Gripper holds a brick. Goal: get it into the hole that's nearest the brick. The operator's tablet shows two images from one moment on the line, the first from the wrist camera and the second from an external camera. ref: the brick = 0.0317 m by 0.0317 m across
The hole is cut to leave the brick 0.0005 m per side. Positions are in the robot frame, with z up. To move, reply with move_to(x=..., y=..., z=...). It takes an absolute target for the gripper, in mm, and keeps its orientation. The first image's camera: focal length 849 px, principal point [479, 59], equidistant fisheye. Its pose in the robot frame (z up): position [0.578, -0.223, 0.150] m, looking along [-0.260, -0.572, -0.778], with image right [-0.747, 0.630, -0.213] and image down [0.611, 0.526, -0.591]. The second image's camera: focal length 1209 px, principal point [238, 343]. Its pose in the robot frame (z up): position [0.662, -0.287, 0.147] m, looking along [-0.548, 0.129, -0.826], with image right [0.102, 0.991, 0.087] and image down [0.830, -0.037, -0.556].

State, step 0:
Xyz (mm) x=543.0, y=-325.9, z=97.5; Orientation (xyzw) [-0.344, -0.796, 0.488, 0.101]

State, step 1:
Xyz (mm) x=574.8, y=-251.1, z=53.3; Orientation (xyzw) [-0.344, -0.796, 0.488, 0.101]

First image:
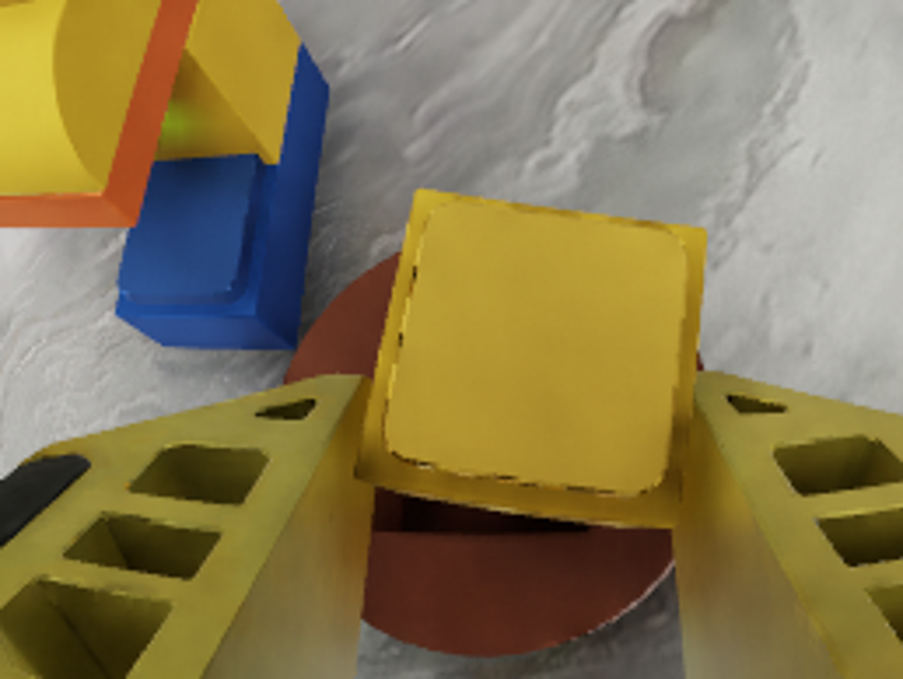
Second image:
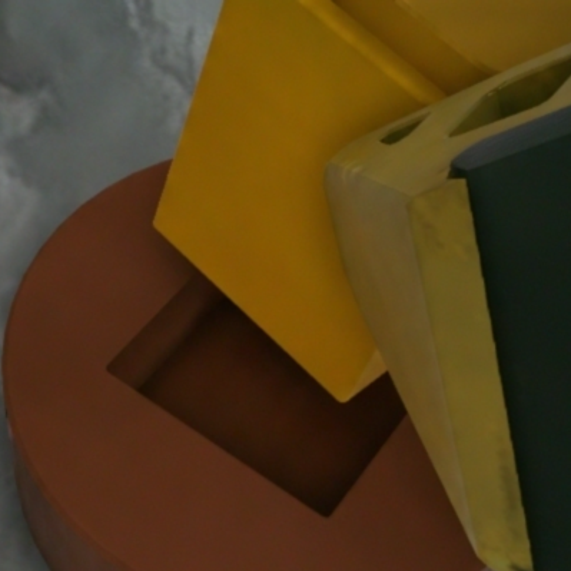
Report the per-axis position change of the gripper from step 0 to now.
x=31.8, y=74.8, z=-44.2
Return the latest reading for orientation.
[-0.344, -0.796, 0.488, 0.101]
